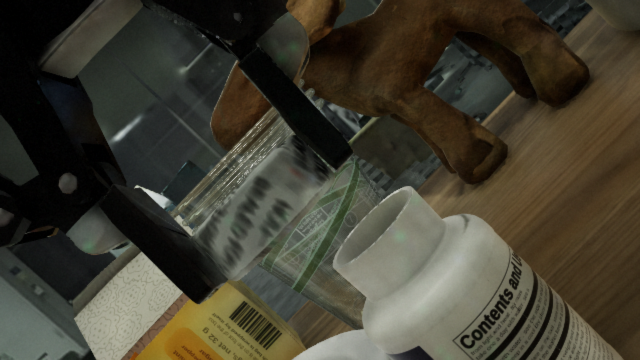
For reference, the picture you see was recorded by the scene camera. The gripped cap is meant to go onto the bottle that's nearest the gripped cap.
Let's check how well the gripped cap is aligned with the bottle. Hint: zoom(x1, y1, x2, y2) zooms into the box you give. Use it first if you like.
zoom(200, 110, 450, 360)
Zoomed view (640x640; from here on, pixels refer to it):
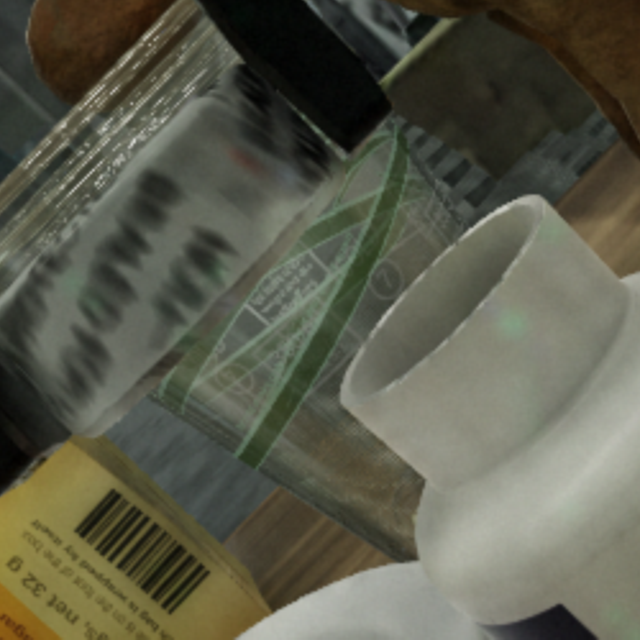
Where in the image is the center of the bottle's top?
(439, 298)
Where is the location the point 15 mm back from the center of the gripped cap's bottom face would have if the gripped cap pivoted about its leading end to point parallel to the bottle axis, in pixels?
(115, 208)
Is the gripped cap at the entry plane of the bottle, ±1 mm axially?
no
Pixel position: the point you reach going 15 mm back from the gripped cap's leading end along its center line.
(116, 205)
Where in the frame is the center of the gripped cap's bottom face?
(221, 307)
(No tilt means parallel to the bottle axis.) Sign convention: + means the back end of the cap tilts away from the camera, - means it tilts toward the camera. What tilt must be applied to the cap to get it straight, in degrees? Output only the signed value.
-5
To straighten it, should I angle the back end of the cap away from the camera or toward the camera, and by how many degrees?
Toward the camera, 5 degrees
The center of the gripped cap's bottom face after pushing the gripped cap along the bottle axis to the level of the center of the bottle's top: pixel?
(341, 421)
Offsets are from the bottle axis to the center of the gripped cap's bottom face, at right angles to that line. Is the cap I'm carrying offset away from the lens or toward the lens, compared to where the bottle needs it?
It's offset toward the lens.
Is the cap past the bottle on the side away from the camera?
No
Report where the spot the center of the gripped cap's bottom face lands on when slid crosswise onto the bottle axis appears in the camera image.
(324, 187)
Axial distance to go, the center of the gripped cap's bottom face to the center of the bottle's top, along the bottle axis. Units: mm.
17 mm
